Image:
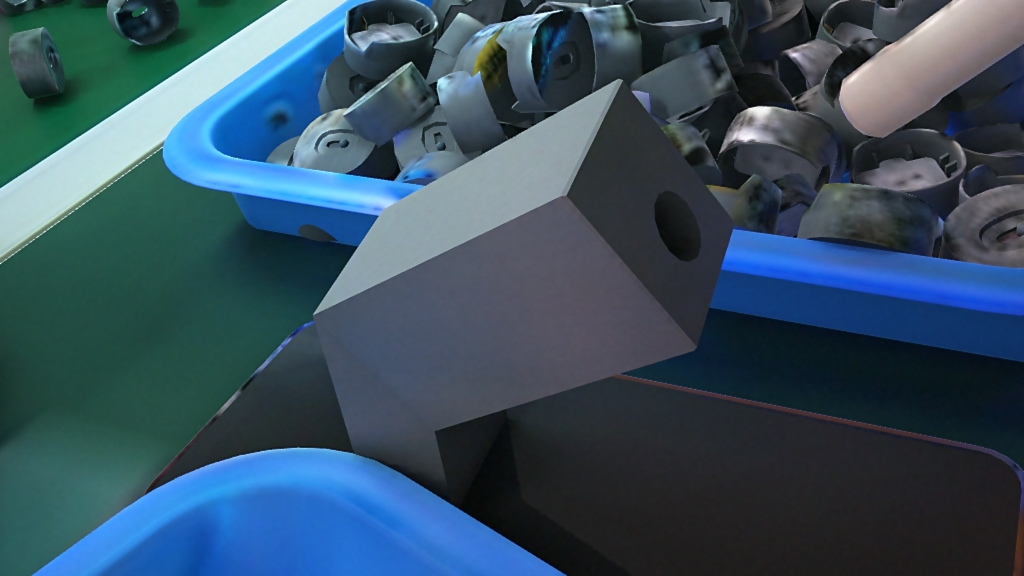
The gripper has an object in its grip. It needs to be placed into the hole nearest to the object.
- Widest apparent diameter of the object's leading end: 71 px
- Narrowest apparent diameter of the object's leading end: 30 px
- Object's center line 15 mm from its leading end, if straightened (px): [975, 61]
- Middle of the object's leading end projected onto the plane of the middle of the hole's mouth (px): [661, 199]

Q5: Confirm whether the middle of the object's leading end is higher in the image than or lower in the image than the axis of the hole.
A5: Higher
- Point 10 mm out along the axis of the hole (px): [735, 202]

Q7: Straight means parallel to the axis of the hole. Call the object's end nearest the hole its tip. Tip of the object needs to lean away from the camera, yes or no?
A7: No

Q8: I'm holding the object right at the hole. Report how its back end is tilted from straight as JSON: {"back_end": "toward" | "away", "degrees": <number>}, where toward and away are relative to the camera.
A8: {"back_end": "toward", "degrees": 4}
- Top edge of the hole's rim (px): [663, 191]
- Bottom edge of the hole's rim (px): [693, 261]
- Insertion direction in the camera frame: [-0.70, 0.29, 0.66]
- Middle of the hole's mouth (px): [678, 226]
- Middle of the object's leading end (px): [857, 113]

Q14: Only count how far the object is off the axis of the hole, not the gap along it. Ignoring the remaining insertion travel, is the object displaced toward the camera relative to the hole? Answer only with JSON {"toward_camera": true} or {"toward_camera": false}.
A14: {"toward_camera": true}

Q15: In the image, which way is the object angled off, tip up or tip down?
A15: Tip down

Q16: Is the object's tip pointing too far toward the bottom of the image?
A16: Yes
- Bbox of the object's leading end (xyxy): [833, 83, 881, 143]
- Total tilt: 11°
